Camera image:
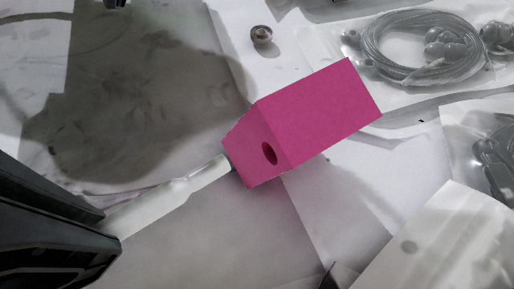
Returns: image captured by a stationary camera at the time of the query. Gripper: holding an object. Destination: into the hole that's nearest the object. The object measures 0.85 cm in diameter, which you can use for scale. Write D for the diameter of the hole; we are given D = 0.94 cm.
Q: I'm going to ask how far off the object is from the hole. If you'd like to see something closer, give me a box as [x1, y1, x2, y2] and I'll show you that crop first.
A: [90, 50, 290, 250]
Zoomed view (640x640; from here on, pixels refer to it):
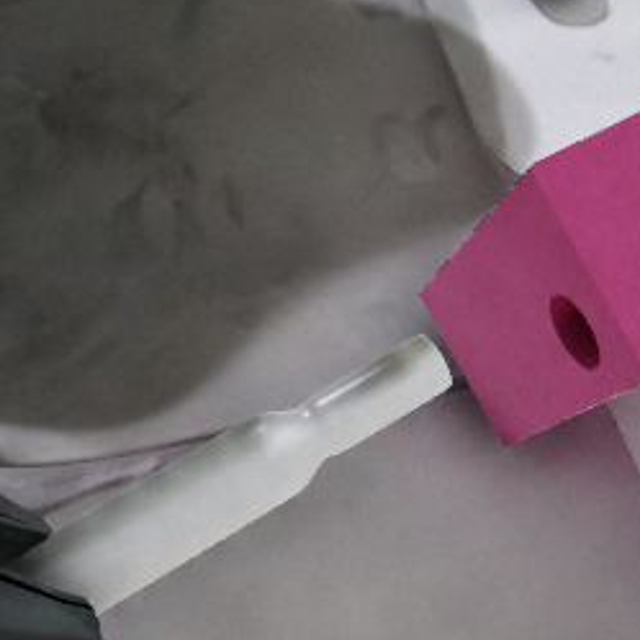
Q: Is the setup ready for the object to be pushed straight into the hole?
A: No. Tilt the object's rear end 2° up in the image and 3° closer to the camera, pivoting on its leading end. Shift the object 4.4 mm down in the image and 8.2 mm farther from the camera. Then slide it straight in.
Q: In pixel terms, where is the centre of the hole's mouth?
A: (574, 332)
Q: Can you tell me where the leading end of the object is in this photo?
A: (437, 359)
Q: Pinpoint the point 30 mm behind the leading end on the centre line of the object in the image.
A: (164, 520)
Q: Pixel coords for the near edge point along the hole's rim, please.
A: (589, 324)
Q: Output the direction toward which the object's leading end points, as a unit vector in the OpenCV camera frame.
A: [0.81, -0.48, 0.33]
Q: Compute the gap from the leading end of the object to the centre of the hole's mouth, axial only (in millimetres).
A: 17.8 mm
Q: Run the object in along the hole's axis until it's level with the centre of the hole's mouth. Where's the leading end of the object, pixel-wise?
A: (581, 281)
